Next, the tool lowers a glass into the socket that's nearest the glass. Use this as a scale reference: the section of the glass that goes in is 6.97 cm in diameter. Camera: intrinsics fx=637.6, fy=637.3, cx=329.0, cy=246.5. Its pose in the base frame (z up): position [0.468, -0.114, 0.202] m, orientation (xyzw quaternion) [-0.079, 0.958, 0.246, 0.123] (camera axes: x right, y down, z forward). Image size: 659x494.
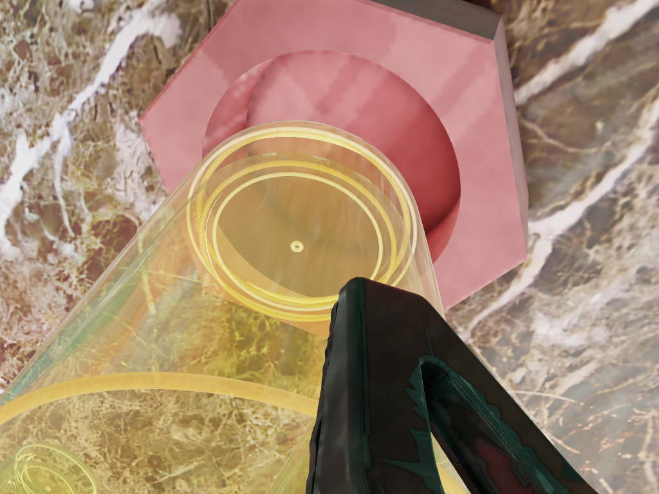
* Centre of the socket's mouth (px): [324, 187]
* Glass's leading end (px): [302, 223]
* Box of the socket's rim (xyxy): [202, 50, 459, 301]
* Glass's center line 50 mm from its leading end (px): [268, 363]
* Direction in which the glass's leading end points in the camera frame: [0.10, -0.60, 0.80]
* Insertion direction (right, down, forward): [0.27, -0.45, 0.85]
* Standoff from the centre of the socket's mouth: 0.0122 m
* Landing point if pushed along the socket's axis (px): [315, 205]
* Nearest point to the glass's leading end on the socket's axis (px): [311, 204]
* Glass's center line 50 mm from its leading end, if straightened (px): [224, 329]

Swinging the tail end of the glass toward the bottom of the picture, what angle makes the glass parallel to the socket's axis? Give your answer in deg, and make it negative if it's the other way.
-9

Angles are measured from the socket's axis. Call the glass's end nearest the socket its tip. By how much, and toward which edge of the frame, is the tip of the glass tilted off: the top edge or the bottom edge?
9° toward the top edge

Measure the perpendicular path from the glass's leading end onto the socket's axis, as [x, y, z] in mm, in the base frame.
[-2.1, -6.0, 0.0]

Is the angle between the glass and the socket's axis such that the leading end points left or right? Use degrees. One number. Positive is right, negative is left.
-10

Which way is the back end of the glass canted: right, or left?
It's canted right.

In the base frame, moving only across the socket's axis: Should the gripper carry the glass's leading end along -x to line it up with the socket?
Yes

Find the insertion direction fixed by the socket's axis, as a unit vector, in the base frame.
[0.00, 0.00, -1.00]

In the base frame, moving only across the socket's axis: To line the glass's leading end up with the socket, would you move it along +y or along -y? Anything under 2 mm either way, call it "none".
-y

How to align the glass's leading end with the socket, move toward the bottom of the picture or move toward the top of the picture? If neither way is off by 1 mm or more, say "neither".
Up

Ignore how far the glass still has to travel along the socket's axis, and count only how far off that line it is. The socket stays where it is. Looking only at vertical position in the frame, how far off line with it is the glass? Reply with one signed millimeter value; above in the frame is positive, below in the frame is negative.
-5.8 mm
